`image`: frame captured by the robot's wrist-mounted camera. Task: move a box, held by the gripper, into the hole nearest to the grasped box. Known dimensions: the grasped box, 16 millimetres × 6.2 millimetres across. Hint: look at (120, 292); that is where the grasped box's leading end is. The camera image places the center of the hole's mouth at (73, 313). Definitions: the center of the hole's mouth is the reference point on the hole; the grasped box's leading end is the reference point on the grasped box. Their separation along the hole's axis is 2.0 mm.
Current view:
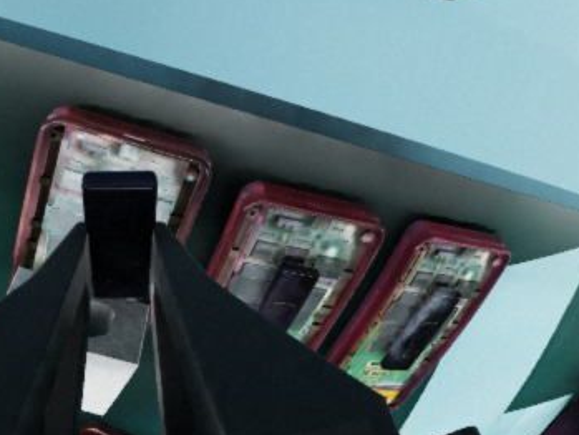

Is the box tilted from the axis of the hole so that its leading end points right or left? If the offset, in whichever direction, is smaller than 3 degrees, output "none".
right
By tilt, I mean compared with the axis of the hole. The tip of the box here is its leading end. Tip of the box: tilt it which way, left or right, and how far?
12° to the left
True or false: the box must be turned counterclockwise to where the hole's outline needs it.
False
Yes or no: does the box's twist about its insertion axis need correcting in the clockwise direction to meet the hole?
Yes
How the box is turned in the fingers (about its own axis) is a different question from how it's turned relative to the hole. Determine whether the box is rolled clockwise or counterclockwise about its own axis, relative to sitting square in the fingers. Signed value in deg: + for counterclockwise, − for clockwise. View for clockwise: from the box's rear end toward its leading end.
1
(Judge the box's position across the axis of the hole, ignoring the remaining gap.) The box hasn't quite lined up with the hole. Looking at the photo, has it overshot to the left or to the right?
It has overshot to the right.
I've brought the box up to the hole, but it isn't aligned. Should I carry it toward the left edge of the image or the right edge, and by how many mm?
The left edge, 10 mm
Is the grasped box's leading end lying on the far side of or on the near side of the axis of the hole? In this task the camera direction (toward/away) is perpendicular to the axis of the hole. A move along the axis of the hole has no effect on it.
far side
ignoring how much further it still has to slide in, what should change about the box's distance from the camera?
make it closer
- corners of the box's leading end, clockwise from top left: (92, 284), (149, 284), (150, 300), (91, 300)
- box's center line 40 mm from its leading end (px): (119, 196)
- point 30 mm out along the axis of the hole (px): (92, 251)
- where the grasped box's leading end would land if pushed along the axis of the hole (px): (119, 296)
